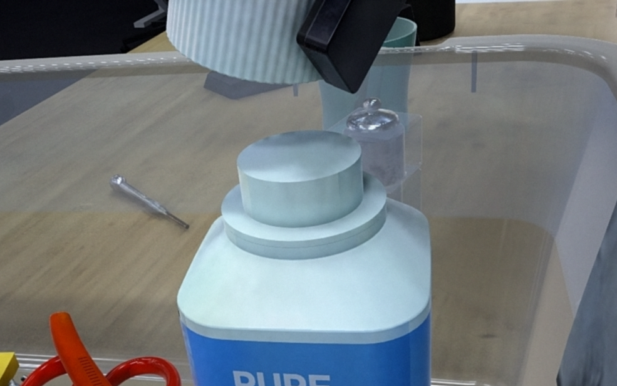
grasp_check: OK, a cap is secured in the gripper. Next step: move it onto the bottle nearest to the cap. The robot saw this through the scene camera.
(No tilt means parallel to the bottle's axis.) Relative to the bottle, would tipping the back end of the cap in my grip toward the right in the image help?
No
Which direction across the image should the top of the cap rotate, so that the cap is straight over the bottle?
Left
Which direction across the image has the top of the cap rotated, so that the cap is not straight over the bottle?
Right
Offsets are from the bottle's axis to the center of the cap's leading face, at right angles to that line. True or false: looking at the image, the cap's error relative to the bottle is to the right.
False
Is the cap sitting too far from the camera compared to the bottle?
Yes
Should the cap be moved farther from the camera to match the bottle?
No
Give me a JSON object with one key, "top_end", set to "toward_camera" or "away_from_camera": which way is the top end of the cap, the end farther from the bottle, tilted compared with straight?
{"top_end": "toward_camera"}
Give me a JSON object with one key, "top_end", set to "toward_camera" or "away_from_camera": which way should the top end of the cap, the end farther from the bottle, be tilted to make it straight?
{"top_end": "away_from_camera"}
